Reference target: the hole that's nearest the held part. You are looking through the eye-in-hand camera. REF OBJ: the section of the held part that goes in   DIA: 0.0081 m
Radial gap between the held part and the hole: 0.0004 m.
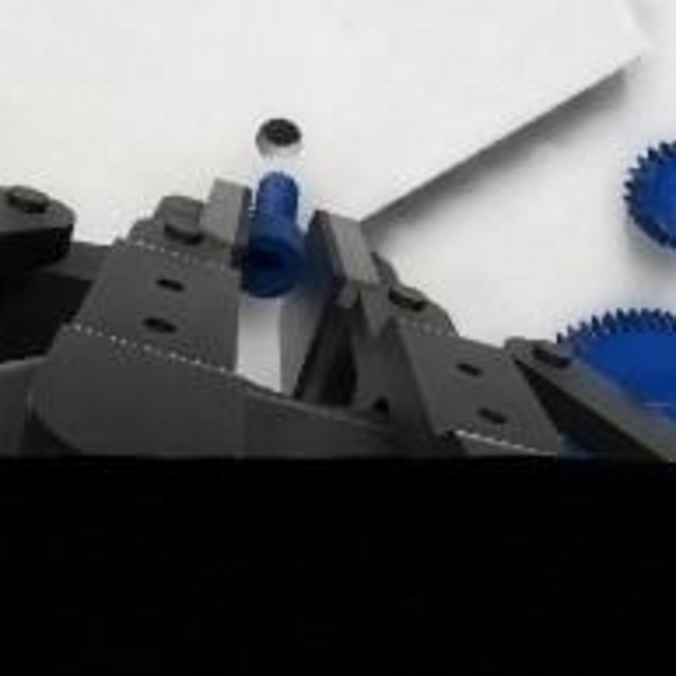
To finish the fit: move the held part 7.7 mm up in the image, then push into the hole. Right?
No. Tilt the held part's rear end 10 degrees up in the image, pivoting on its leading end. Then make that move, and slide it straight in.
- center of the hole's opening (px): (278, 141)
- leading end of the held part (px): (278, 190)
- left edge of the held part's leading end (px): (257, 190)
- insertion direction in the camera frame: [0.06, -0.29, 0.96]
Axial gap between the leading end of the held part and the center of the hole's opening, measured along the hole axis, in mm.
Hard to tell from nearly end-on: probably 4 to 23 mm. A look from the side would settle it.
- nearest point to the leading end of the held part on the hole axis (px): (276, 151)
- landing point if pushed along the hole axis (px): (280, 178)
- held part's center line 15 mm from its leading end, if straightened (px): (273, 215)
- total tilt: 10 degrees
